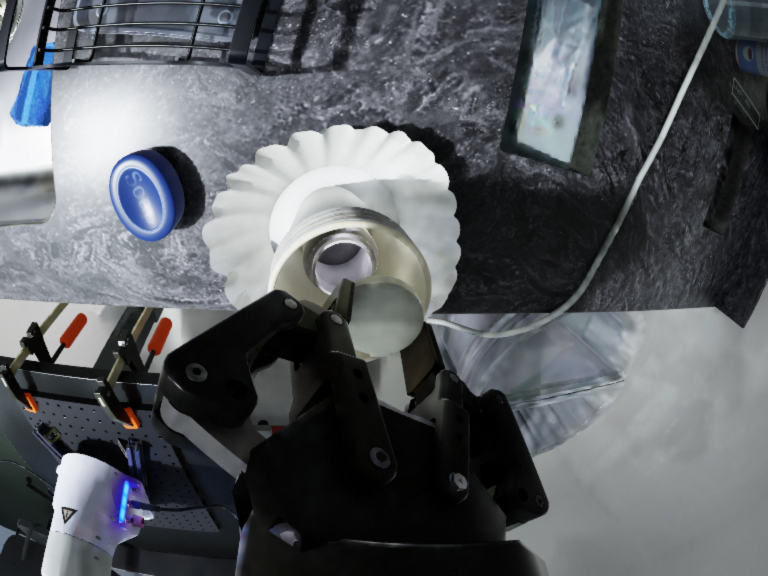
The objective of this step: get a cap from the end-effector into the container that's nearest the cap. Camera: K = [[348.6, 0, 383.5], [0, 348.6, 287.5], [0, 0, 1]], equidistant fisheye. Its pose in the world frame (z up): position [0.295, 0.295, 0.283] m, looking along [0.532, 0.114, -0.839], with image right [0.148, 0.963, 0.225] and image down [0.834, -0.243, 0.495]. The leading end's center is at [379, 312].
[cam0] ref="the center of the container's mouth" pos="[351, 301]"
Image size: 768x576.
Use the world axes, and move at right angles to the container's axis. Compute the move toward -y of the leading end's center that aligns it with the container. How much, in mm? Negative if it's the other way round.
11.9
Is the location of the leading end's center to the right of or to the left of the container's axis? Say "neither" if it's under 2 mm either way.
right
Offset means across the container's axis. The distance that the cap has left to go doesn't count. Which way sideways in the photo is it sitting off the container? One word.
right
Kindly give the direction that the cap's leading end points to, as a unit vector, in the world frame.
[0.04, 0.21, -0.98]
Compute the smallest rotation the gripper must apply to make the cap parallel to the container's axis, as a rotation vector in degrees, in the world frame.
[-12, 2, 0]
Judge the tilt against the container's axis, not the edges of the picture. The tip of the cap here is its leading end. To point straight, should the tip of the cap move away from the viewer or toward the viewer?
toward
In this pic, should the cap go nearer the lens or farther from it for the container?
Nearer
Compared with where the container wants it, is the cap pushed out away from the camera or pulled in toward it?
Pushed out
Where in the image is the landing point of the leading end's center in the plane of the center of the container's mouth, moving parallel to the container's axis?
[376, 305]
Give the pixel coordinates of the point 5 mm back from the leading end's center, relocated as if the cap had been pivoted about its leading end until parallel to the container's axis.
[381, 318]
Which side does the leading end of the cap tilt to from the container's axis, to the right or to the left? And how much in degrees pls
11.6° right
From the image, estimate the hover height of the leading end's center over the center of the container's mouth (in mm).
6.6
